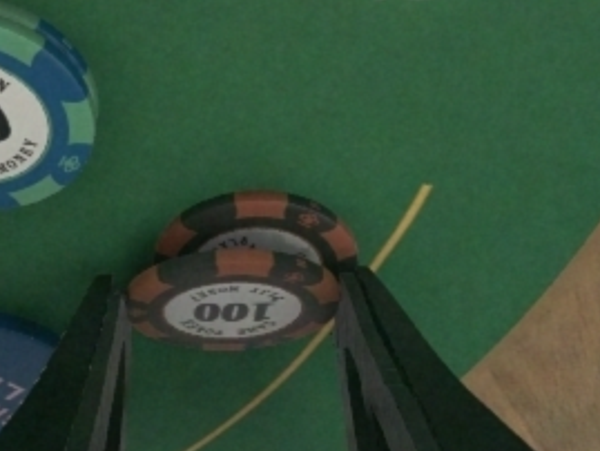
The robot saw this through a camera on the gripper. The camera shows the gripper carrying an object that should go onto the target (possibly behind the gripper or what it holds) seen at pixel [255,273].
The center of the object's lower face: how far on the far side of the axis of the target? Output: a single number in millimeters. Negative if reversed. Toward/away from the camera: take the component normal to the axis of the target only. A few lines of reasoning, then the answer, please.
Leading end at [231, 295], target at [255, 273]
Gap along the axis ≈ 5.2 mm
Pushed straight on, it lands at [230, 273]
Its miss has a component of 1.6 px nearer to the camera
Scale that way ≈ 3.38 px/mm
Offset = 1.6 / 3.38 = 0.5 mm
Answer: -0.5
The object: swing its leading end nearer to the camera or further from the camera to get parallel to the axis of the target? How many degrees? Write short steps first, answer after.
If it were straight, the object would be seen about 53° from end-on
It's seen about 67° from end-on
Its tail end leans 67 - 53 = 14° further from the camera, so its leading end points nearer to the camera
Answer: further, 14 deg
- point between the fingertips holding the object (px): [231, 291]
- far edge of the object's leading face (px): [235, 335]
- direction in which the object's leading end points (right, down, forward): [-0.02, -0.77, 0.64]
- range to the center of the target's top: 15.2 cm
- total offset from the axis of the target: 4.7 mm
